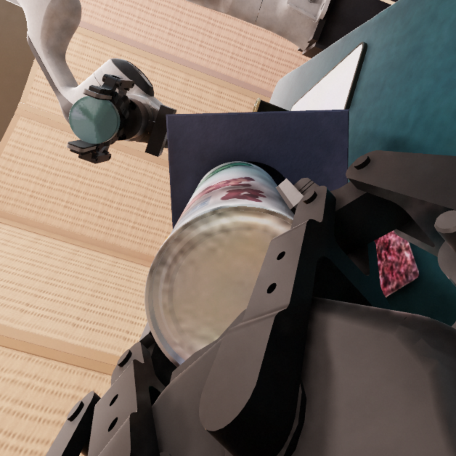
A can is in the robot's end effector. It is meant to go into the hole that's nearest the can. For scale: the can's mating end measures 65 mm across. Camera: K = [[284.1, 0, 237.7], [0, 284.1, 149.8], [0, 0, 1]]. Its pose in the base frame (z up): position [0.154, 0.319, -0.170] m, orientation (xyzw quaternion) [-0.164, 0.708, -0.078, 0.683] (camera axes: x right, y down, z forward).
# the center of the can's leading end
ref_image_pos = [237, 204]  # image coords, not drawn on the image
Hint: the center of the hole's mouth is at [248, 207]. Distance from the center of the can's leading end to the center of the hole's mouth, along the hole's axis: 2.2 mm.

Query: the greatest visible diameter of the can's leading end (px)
88 px

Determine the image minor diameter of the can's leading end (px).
85 px

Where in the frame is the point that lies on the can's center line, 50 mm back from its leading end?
[238, 229]

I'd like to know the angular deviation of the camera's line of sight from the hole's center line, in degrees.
18.6 degrees

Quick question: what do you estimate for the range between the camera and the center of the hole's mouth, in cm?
21.7 cm

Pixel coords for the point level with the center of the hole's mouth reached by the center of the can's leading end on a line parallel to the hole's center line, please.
[237, 203]

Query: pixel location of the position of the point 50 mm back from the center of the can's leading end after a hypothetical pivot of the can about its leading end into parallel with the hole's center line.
[238, 232]

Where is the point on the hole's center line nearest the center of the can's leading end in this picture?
[249, 208]

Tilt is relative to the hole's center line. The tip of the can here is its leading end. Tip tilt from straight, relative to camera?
2.0° away from the camera.

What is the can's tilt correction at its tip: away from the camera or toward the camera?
The tip needs 2.0° toward the camera.

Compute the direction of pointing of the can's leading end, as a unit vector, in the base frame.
[1.00, 0.04, -0.01]

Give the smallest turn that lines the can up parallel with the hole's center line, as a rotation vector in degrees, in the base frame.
[0, -1, -2]

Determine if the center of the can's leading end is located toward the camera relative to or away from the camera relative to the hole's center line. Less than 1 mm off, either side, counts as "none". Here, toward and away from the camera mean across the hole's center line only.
Toward

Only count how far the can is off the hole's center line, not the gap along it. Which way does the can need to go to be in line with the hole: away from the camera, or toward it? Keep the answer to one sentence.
It needs to go away from the camera.

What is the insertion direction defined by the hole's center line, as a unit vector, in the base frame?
[1.00, 0.00, 0.00]
